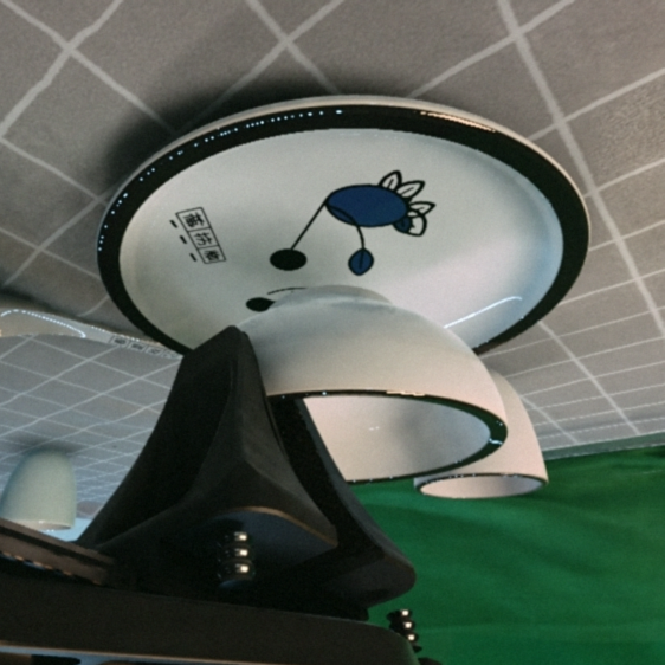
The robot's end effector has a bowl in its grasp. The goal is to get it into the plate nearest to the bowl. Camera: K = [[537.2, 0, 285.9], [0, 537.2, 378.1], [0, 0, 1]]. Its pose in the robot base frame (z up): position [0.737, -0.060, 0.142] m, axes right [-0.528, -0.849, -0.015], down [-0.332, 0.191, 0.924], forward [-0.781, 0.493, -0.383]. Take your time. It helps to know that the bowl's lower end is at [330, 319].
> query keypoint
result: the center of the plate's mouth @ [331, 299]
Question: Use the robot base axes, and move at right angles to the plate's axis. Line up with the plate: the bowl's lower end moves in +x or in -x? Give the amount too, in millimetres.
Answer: -x, 10.5 mm
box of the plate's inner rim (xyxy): [111, 125, 570, 380]
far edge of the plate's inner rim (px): [333, 381]
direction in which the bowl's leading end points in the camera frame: [-0.01, -0.92, 0.40]
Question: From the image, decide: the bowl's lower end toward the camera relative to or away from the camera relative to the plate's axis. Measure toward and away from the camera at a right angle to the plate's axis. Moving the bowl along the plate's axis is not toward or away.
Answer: toward
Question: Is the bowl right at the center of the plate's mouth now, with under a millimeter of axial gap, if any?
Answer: no
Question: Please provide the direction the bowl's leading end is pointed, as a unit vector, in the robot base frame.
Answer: [0.00, 0.03, -1.00]
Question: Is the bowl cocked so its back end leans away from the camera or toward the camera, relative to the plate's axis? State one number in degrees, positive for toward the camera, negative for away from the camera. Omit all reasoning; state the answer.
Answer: 1
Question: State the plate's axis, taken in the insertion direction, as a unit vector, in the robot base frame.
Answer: [0.00, 0.00, -1.00]
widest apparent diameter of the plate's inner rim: 460 px
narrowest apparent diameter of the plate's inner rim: 255 px
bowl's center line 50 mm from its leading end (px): [335, 444]
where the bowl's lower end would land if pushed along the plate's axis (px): [329, 285]
